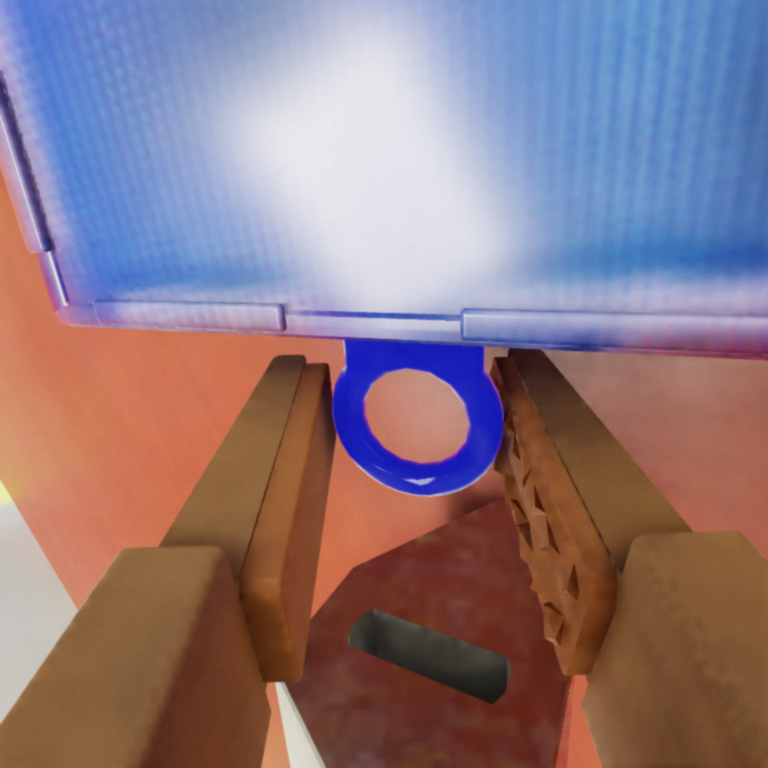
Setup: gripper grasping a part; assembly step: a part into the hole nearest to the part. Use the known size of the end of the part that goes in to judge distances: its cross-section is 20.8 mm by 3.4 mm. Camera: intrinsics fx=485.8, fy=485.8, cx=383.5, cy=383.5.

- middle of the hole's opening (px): (425, 650)
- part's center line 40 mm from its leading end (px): (405, 142)
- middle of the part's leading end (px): (416, 491)
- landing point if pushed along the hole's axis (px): (425, 674)
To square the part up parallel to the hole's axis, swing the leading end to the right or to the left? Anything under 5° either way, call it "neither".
neither
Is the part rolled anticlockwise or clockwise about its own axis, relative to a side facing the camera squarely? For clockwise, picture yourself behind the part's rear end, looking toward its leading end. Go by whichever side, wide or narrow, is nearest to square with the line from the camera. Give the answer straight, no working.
clockwise
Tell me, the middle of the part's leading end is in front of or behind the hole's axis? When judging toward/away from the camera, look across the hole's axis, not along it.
in front
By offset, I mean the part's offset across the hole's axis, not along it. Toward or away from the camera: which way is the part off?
Toward the camera
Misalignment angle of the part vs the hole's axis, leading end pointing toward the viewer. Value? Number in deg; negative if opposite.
-3
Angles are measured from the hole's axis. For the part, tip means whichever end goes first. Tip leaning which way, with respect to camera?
Away from the camera.
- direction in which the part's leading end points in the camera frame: [0.05, 0.92, 0.38]
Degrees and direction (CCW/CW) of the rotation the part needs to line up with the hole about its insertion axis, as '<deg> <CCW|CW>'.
9 CW
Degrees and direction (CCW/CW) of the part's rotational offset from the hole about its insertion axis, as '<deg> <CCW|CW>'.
9 CCW
